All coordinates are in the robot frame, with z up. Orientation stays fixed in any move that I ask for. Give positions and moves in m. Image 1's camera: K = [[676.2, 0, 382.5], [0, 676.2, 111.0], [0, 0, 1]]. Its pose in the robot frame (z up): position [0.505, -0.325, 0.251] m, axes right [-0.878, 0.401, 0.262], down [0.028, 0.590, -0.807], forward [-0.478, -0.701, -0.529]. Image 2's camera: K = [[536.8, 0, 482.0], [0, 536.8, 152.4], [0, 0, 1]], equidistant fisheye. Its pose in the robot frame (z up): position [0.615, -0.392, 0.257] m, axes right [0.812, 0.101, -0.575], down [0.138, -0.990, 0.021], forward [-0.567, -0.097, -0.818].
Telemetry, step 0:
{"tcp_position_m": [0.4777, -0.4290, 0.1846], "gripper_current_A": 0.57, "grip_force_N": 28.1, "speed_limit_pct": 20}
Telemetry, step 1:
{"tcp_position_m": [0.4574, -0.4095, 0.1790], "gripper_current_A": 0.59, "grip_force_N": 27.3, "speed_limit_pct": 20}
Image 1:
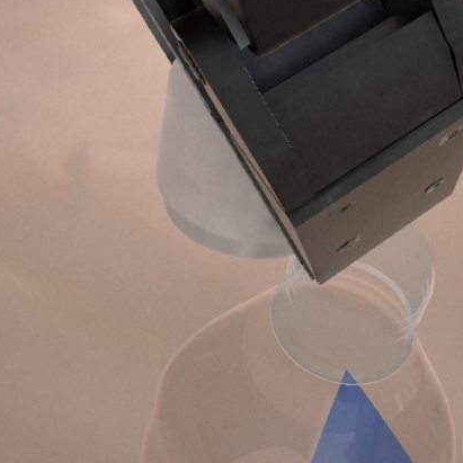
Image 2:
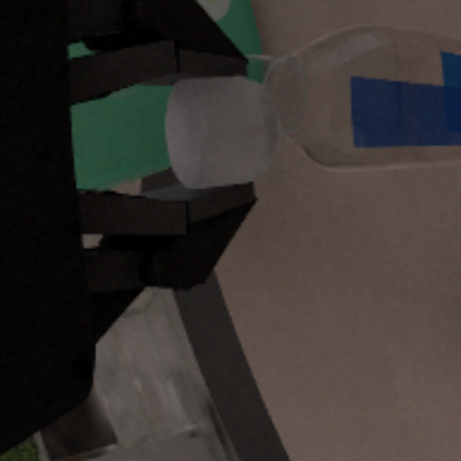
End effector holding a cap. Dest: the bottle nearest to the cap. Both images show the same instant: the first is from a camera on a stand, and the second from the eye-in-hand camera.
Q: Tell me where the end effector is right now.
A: [0.4574, -0.4095, 0.1790]
